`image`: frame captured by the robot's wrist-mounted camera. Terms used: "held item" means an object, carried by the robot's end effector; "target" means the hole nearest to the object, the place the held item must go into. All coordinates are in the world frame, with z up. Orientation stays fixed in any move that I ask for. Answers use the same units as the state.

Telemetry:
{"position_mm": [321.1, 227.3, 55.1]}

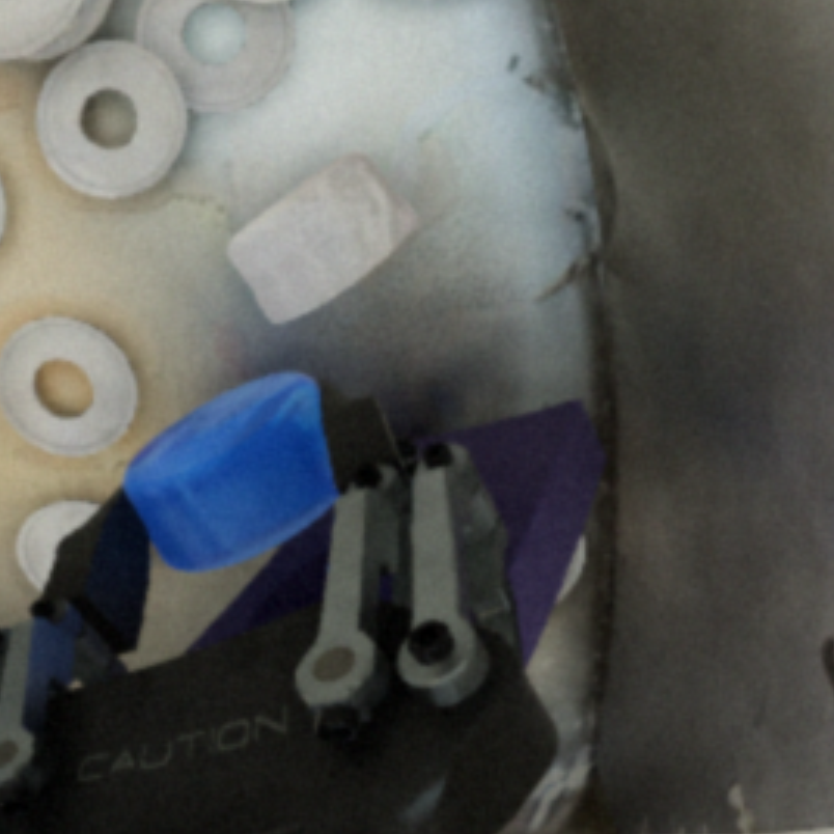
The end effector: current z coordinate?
55.1
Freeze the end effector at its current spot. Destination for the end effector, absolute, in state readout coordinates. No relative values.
[321.1, 227.3, 55.1]
